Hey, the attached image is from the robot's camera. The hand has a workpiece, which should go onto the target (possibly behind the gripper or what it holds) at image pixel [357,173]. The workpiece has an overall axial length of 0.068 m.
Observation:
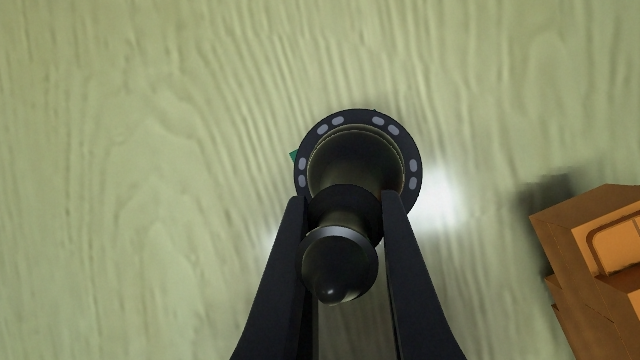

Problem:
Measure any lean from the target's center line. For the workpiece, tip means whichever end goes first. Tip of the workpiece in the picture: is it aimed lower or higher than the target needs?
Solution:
higher

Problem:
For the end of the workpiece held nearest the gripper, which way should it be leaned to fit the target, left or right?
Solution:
right

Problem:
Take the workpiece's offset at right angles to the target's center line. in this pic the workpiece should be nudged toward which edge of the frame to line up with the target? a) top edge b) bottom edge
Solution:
b

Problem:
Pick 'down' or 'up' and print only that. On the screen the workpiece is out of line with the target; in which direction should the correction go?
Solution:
down
